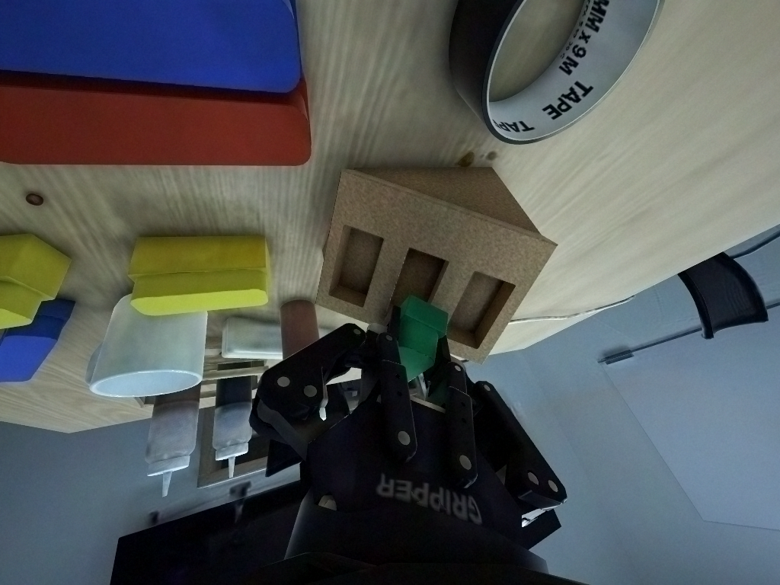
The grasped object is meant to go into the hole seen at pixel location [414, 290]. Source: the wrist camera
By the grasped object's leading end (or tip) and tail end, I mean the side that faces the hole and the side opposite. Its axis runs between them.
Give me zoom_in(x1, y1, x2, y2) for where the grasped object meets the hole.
zoom_in(320, 200, 560, 440)
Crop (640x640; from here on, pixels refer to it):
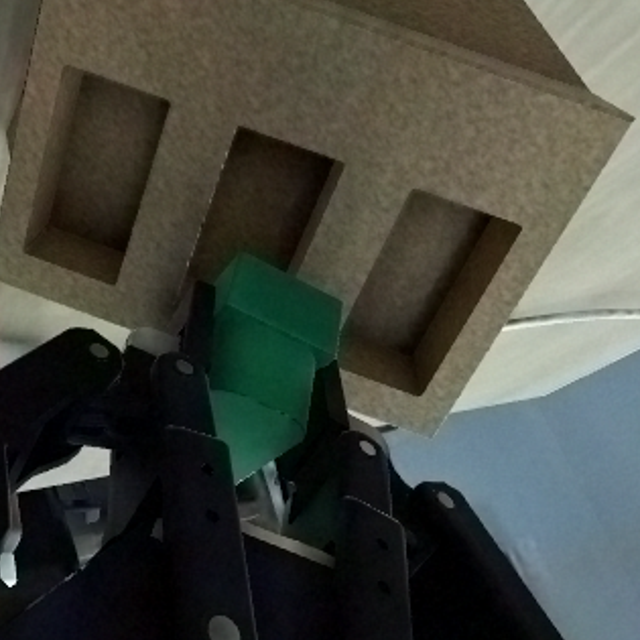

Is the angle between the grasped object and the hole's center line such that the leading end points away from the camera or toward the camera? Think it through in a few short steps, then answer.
If it were straight, the grasped object would be seen about 32° from end-on
It's seen about 54° from end-on
Its tail end leans 54 - 32 = 22° away from the camera, so its leading end points toward the camera
Answer: toward

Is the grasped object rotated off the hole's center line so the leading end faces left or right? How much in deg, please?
2° right

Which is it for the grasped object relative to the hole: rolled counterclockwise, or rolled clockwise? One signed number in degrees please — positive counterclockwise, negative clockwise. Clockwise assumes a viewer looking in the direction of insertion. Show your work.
Across its leading end, its midline runs from x=192, y=308 to x=286, y=353
Matched to the hole, that would run from x=189, y=313 to x=290, y=348
So it's rolled about 11° clockwise
Answer: -11

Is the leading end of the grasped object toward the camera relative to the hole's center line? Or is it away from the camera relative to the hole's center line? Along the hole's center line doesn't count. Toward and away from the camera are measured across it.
away

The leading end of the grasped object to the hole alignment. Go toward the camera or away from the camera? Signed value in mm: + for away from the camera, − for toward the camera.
-23.1

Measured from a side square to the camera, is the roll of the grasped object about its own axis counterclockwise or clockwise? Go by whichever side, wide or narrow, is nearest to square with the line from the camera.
clockwise

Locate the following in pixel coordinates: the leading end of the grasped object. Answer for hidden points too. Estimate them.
x=239, y=330

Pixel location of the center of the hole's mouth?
x=253, y=240

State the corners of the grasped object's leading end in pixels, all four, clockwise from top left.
x=241, y=248, x=345, y=301, x=238, y=394, x=153, y=354

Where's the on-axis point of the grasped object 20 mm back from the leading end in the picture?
x=226, y=388

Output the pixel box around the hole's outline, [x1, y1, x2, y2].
[172, 124, 346, 342]

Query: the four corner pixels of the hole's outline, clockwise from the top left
x=236, y=124, x=346, y=163, x=267, y=342, x=172, y=307

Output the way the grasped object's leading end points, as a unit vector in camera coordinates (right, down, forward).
[0.24, -0.71, 0.66]

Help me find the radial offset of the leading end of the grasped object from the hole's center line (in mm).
23.2
